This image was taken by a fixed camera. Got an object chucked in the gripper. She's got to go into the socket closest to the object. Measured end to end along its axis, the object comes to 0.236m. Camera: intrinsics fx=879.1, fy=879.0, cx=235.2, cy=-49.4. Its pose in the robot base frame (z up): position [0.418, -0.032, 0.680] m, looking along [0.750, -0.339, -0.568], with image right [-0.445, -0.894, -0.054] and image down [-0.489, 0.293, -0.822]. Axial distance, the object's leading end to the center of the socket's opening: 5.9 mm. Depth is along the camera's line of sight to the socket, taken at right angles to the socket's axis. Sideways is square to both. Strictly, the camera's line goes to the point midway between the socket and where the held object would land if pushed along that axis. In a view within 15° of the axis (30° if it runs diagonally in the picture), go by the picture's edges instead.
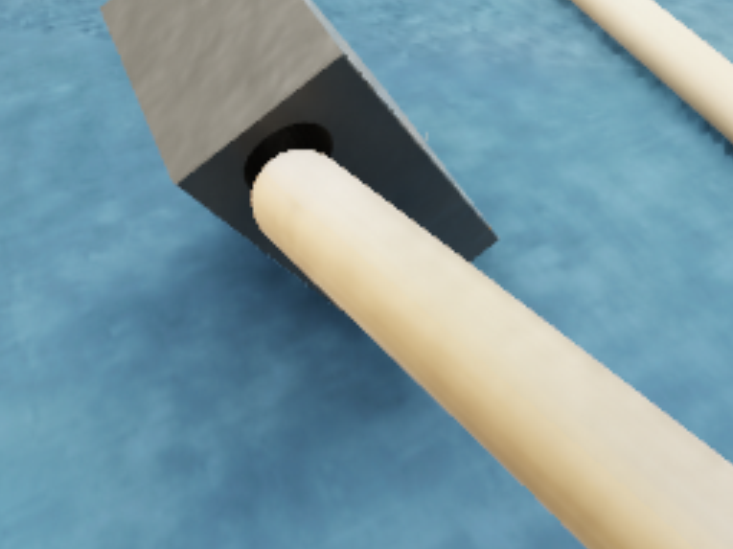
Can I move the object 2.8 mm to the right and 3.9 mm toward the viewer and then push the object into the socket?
Not yet. That move goes the wrong way. Swing the object's tail end 14° to the left and 8° away from the viewer, pivoting on its leading end. Shift the object 2.8 mm to the right and 3.9 mm away from the viewer. Then guide it straight in.
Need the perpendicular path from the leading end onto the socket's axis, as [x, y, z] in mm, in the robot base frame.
[-0.4, -3.9, -2.8]
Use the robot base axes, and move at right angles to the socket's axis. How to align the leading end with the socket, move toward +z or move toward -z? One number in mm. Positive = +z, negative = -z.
-2.8
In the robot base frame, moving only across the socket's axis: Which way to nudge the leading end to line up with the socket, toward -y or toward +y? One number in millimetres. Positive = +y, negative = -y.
-3.9
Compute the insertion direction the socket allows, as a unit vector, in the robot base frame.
[1.00, -0.10, 0.00]
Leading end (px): (280, 182)
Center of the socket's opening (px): (288, 159)
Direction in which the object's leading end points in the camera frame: [-0.50, -0.28, 0.82]
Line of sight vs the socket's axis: 52°
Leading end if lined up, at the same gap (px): (304, 186)
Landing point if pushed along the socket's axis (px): (266, 155)
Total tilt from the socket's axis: 16°
